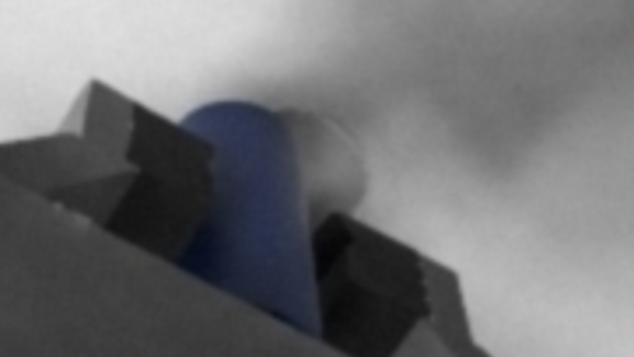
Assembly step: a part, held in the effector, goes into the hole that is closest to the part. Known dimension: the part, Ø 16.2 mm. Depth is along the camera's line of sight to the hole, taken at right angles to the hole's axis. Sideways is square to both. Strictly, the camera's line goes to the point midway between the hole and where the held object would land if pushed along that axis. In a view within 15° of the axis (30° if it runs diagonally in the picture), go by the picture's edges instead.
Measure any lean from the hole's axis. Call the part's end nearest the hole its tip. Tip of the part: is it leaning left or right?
Left.

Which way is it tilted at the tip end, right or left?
left

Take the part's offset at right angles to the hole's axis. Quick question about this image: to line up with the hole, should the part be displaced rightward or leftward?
It should be displaced rightward.

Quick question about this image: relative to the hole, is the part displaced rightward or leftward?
It's displaced leftward.
